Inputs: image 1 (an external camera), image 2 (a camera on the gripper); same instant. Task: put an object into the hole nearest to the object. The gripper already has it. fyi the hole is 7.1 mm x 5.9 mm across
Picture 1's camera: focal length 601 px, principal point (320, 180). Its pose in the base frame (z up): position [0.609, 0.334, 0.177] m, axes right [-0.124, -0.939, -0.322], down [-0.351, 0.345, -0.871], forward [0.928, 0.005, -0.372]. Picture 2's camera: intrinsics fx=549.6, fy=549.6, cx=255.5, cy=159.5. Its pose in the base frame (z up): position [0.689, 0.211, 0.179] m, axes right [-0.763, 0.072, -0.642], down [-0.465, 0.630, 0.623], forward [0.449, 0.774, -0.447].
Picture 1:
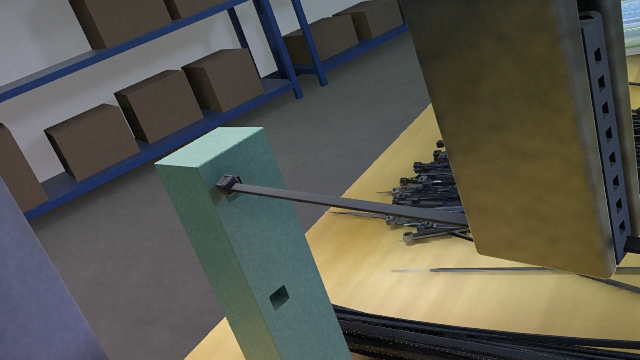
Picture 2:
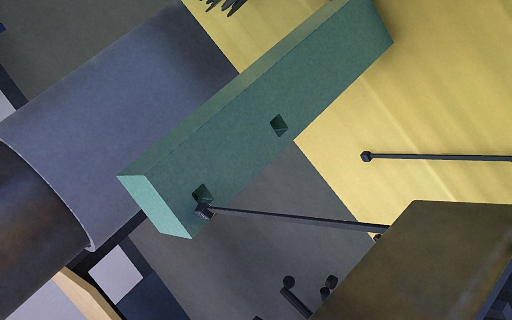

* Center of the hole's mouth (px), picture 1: (233, 189)
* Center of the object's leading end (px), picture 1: (222, 184)
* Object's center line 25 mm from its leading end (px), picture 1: (274, 191)
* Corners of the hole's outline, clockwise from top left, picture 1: (221, 186), (238, 175), (245, 192), (228, 203)
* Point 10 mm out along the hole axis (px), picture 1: (253, 191)
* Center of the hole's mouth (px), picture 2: (202, 196)
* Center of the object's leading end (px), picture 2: (201, 210)
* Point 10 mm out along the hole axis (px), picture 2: (217, 197)
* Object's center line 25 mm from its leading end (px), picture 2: (241, 215)
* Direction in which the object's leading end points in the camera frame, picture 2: [-0.56, 0.02, 0.83]
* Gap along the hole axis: 0.5 mm
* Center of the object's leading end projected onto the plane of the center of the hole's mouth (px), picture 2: (200, 210)
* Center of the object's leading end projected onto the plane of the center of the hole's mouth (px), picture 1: (221, 184)
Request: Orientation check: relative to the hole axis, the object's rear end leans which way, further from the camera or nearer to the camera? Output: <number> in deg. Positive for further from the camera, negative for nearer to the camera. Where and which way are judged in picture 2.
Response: +1
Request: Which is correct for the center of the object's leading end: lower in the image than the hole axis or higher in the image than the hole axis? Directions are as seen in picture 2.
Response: Lower
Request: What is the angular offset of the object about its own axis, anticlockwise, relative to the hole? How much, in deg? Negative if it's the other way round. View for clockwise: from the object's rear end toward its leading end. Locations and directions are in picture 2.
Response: +16
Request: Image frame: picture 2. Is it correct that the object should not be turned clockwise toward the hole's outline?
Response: No
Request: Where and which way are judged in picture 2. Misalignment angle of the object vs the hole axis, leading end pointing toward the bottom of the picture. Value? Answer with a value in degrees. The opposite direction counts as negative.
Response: -1
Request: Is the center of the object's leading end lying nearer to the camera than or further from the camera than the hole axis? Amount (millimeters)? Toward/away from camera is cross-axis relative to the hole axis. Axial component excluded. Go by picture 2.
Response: Nearer, 0.4 mm
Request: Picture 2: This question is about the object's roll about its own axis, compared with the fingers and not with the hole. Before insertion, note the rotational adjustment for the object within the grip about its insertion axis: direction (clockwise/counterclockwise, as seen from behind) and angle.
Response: Clockwise, 16°
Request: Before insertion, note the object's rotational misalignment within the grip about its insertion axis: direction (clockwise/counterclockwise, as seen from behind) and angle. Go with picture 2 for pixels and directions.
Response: Counterclockwise, 16°
